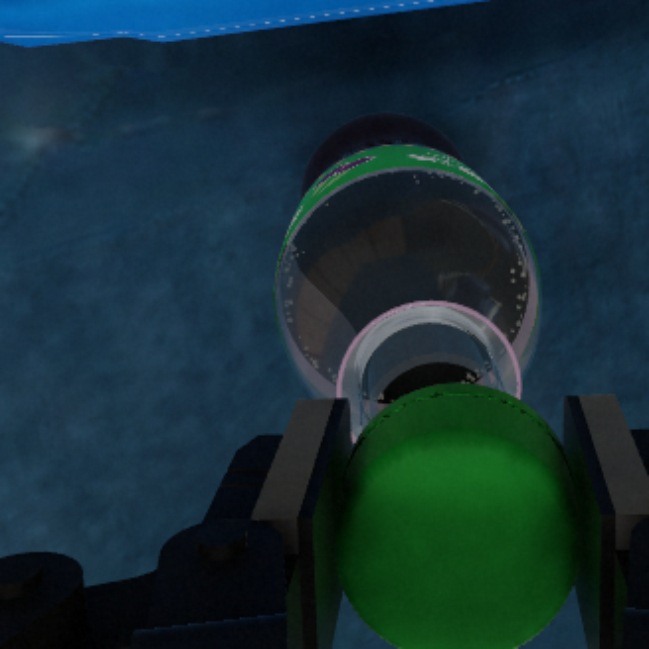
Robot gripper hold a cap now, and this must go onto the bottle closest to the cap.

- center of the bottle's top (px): [437, 426]
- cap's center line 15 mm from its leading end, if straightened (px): [470, 546]
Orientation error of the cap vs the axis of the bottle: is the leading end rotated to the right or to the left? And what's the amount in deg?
right, 6 degrees
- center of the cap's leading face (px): [457, 492]
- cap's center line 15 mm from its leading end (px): [457, 546]
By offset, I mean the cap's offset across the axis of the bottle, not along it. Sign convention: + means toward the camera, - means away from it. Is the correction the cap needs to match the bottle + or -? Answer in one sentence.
The correction is -.
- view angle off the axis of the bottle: 22 degrees
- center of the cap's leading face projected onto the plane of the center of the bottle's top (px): [437, 402]
